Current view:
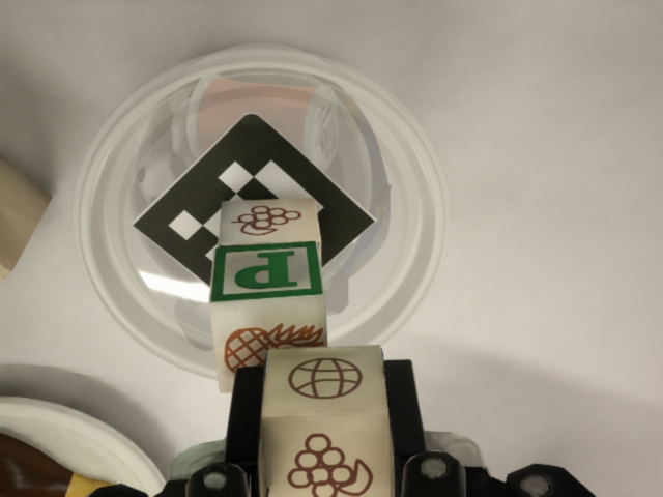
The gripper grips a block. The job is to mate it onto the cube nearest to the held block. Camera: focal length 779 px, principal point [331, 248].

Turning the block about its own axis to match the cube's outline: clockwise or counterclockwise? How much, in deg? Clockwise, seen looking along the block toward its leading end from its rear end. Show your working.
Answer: Across its leading end, its midline runs from [270, 396] to [382, 392]
Matched to the cube, that would run from [270, 396] to [382, 392]
So it's rolled about 0°
=> 0°

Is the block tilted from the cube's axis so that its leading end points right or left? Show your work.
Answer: Leading end at [326, 394]
20 mm back along its center line: [327, 442]
If it were straight, that would be at [332, 447]
The difference has a component of 5.0 px left
At about 4.17 px/mm, that's 5.0 / 4.17 = 1.2 mm
Its rear end leans asin(1.2 / 20) = 3° that way, so its leading end points right
=> right

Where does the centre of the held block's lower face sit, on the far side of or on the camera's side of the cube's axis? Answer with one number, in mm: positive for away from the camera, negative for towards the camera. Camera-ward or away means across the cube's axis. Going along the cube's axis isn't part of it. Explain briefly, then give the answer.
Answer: Leading end at [326, 394], cube at [271, 346]
Gap along the axis ≈ 5.0 mm
Pushed straight on, it lands at [324, 382]
Its miss has a component of 40.1 px away from the camera
Scale that way ≈ 3.04 px/mm
Offset = 40.1 / 3.04 = 13.2 mm
=> 13.2

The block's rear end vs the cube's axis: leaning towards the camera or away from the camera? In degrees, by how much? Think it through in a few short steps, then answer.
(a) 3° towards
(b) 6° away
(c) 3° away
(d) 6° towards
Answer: If it were straight, the block would be seen about 40° from end-on
It's seen about 34° from end-on
Its rear end leans 40 - 34 = 6° towards the camera, so its leading end points away from the camera
=> d

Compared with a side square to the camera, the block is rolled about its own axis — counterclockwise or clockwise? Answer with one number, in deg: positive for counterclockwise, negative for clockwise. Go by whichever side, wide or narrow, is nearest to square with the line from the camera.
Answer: 1
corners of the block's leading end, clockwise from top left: [266, 348], [382, 343], [382, 438], [273, 442]
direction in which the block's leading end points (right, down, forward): [-0.02, -0.40, 0.92]
